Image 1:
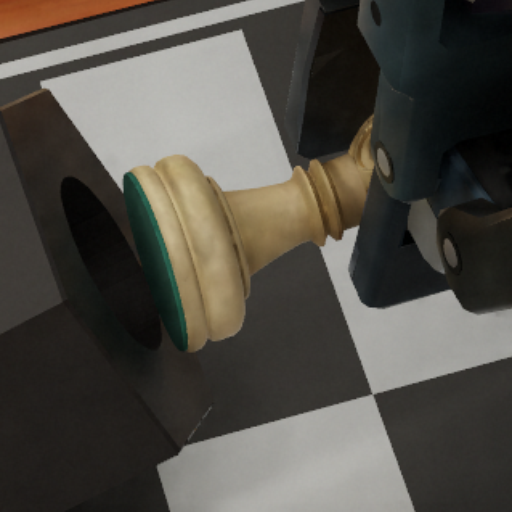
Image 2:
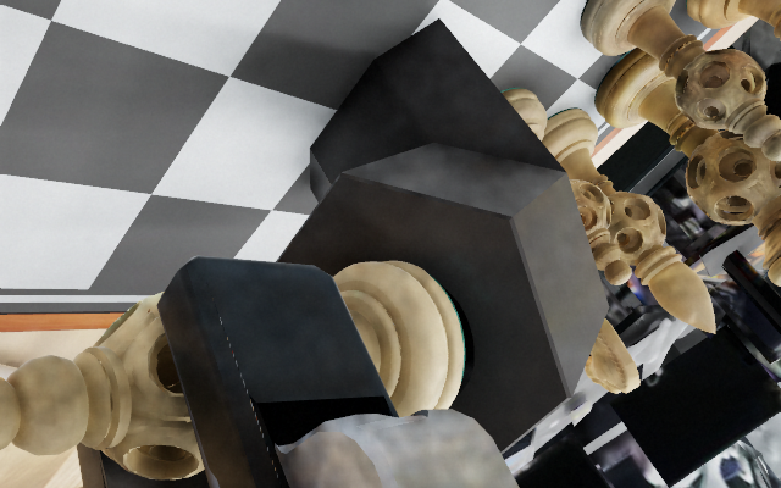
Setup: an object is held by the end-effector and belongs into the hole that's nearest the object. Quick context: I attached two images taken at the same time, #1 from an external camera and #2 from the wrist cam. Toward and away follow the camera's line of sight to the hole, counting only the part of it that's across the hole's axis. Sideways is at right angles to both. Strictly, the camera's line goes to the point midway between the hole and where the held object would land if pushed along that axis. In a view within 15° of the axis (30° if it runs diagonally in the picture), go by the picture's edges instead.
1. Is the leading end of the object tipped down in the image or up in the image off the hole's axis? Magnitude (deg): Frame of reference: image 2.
21° down
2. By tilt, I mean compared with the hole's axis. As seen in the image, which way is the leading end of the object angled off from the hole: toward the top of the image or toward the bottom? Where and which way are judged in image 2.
bottom
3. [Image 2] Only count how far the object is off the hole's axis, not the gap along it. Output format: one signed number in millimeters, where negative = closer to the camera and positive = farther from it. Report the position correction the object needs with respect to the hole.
4.0
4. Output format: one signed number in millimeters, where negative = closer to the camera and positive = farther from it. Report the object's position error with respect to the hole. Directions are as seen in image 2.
-4.0
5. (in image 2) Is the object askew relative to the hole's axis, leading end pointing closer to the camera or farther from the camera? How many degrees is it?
3° closer
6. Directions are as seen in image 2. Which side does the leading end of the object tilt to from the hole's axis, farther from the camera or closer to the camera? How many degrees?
3° closer
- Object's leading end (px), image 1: [151, 264]
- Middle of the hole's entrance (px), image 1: [111, 261]
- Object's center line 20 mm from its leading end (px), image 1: [280, 219]
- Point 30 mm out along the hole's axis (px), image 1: [291, 168]
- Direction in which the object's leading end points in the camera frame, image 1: [-0.94, 0.31, -0.12]
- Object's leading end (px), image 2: [402, 342]
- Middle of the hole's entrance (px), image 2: [397, 338]
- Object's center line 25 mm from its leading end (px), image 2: [286, 361]
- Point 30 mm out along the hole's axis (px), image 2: [309, 418]
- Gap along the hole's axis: 5.7 mm
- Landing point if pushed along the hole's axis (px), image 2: [415, 329]
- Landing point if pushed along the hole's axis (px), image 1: [117, 282]
